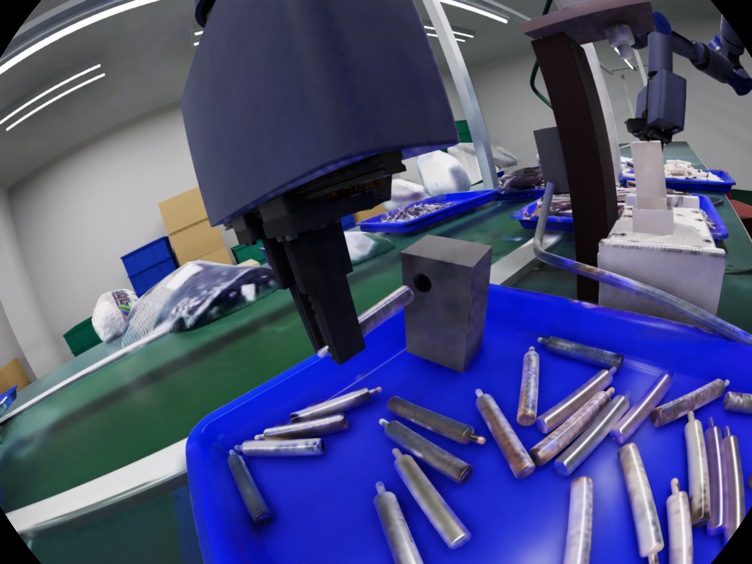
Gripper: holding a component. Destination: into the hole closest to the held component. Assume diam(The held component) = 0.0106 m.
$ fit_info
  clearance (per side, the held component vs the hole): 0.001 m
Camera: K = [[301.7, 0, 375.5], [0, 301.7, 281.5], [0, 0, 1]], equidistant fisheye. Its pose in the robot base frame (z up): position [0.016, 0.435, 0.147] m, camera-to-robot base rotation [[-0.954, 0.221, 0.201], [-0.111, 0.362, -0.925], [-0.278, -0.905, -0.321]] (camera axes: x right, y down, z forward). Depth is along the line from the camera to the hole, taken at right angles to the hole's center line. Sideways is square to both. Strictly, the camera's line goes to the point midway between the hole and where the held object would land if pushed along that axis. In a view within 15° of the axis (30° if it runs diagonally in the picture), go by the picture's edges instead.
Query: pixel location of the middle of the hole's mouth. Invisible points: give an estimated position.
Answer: (422, 283)
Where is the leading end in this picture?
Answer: (407, 293)
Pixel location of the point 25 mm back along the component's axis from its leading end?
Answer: (377, 314)
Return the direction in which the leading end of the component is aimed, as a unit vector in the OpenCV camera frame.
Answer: [0.69, -0.43, 0.58]
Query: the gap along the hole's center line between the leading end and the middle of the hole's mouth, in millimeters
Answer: 14.2
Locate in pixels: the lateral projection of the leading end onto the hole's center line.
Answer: (410, 293)
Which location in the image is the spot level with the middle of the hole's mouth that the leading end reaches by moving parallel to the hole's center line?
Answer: (419, 282)
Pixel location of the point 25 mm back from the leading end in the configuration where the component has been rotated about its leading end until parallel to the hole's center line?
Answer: (381, 314)
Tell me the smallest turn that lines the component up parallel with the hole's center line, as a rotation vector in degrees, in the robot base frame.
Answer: [1, 0, 7]
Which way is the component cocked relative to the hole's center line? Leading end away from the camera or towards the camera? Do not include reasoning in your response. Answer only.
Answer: Towards
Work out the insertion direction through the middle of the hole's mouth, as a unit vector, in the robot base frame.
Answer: [-0.54, -0.84, 0.00]
